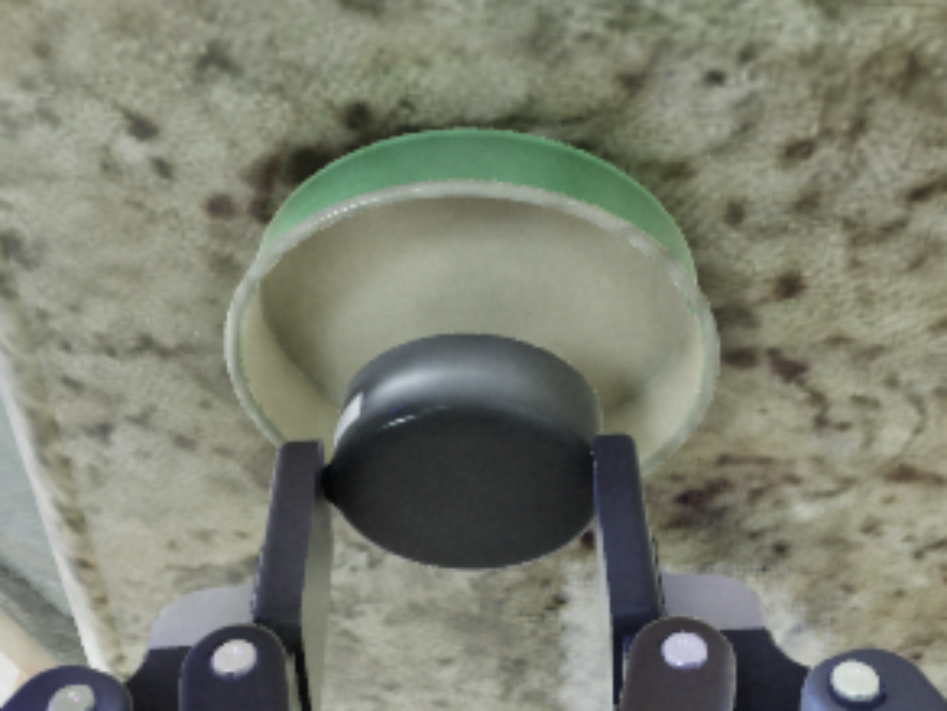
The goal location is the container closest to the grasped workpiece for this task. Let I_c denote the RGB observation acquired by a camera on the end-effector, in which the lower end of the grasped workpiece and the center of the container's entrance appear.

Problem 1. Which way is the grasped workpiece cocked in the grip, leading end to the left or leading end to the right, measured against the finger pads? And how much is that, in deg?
1° right
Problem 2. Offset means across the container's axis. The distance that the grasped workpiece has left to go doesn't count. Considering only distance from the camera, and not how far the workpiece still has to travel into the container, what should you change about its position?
Move it closer to the camera
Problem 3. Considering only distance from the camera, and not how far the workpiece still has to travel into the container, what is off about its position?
It is too far from the camera
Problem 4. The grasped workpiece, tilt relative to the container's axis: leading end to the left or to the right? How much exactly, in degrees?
1° left
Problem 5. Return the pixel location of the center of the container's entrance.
(471, 373)
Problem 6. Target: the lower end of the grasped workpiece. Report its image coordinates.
(470, 419)
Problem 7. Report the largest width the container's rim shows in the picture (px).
467
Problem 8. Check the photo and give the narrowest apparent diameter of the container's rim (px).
311
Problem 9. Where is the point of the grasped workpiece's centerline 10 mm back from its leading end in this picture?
(468, 474)
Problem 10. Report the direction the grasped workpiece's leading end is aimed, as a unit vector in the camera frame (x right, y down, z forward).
[0.01, -0.63, 0.78]
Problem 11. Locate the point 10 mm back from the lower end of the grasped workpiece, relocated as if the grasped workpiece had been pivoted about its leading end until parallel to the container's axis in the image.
(467, 474)
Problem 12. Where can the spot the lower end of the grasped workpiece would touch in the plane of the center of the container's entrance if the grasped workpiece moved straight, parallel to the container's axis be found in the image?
(471, 407)
